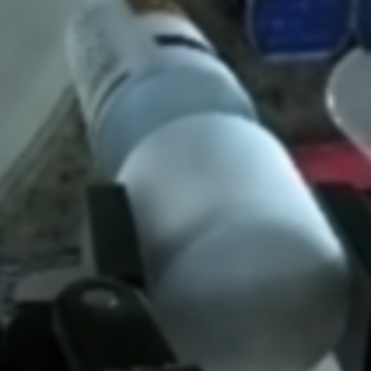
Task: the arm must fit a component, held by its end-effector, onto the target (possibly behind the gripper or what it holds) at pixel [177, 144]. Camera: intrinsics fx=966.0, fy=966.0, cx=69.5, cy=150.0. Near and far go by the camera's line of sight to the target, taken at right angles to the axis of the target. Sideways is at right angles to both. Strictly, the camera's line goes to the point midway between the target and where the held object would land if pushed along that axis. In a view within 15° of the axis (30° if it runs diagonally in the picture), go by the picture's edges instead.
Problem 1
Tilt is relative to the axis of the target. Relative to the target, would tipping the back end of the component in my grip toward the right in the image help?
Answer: Yes
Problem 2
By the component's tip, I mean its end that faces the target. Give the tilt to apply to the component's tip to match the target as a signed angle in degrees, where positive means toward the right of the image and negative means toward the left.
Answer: -3°
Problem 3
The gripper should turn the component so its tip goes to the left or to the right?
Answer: So the tip goes to the left.
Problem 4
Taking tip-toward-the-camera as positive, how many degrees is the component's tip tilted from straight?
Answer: -2 degrees
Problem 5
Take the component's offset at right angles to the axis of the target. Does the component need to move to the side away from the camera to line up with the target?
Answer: No
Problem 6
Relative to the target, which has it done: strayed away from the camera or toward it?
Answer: away
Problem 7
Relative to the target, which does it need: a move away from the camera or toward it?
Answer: toward
